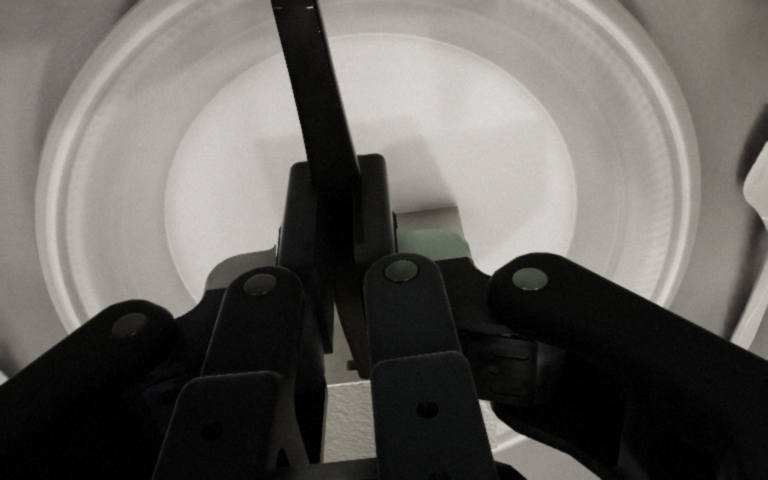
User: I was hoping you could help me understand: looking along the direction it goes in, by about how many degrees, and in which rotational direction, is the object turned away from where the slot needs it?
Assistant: 10° clockwise

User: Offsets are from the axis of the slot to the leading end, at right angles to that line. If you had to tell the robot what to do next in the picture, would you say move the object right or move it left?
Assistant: I'd say move it left.

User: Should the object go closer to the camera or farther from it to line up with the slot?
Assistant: Farther

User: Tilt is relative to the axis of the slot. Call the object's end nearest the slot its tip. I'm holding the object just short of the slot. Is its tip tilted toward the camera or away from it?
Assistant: Away from the camera.

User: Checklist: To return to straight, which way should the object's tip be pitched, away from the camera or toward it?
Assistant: The tip should be pitched 8° toward the camera.
